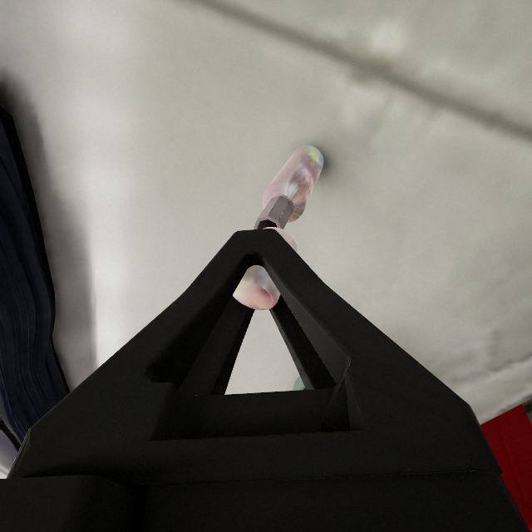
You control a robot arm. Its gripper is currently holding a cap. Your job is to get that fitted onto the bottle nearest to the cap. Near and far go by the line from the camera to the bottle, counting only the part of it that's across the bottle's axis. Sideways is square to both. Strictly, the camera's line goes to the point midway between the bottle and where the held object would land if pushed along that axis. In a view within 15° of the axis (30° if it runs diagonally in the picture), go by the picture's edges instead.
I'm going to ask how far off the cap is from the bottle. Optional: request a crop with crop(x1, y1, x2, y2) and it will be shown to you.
crop(210, 170, 360, 320)
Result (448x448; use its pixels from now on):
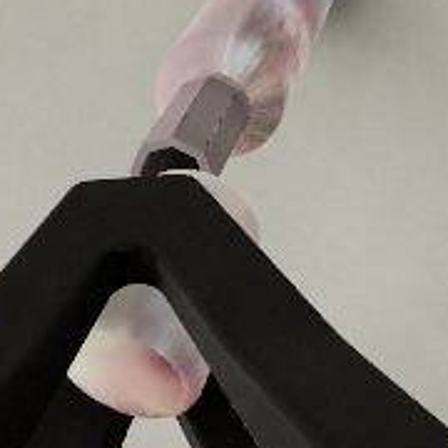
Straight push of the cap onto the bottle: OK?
Not yet. Swing the cap's back end 12° towards the camera, pivoting on its leading end. Shift the cap 6 mm left and 7 mm away from the camera. Then push it straight on.
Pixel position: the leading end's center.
(199, 218)
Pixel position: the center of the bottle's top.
(172, 176)
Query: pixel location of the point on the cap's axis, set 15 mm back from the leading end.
(158, 302)
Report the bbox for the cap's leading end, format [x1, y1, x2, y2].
[137, 165, 263, 267]
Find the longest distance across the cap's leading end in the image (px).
133
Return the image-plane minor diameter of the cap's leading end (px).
93
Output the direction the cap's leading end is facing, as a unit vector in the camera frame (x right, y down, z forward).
[0.33, -0.69, 0.64]
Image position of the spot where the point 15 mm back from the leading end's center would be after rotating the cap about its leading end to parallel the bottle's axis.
(165, 285)
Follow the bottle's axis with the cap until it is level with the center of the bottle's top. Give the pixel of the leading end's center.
(228, 158)
